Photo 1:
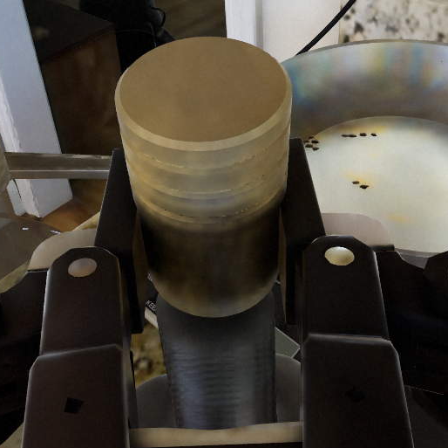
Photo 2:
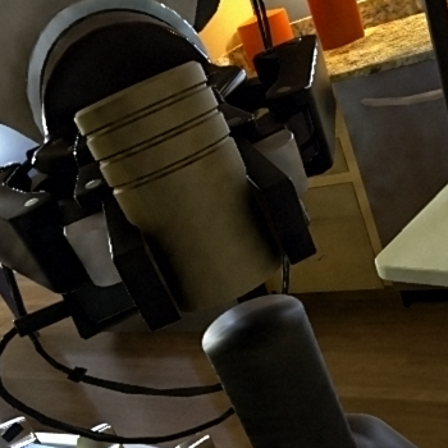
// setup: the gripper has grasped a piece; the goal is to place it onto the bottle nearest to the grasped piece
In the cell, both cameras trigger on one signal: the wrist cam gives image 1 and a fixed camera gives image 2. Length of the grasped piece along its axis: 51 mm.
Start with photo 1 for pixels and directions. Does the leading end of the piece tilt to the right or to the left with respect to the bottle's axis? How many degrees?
Left, 1.0°

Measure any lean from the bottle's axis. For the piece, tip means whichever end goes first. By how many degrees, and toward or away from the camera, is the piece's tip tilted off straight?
7.9 degrees, away from the camera.

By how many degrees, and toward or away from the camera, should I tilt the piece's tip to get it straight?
7.9 degrees, toward the camera.

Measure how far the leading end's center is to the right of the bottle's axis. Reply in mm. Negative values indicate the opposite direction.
0.8

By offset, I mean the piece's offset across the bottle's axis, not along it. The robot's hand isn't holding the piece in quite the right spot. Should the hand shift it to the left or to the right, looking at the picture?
It should shift it to the left.
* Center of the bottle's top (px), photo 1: (214, 303)
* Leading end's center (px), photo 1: (213, 258)
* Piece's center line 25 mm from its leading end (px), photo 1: (209, 185)
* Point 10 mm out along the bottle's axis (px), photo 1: (211, 274)
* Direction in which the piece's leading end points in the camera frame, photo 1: [0.05, 0.74, 0.67]
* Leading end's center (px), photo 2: (229, 281)
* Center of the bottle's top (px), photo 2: (252, 325)
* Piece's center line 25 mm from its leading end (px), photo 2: (186, 192)
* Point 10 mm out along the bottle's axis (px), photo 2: (239, 294)
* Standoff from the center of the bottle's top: 14.7 mm
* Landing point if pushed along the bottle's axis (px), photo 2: (250, 327)
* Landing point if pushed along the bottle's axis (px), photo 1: (218, 301)

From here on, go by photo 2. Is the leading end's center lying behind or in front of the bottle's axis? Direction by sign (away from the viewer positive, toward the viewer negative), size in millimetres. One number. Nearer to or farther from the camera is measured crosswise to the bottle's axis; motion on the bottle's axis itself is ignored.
-0.5
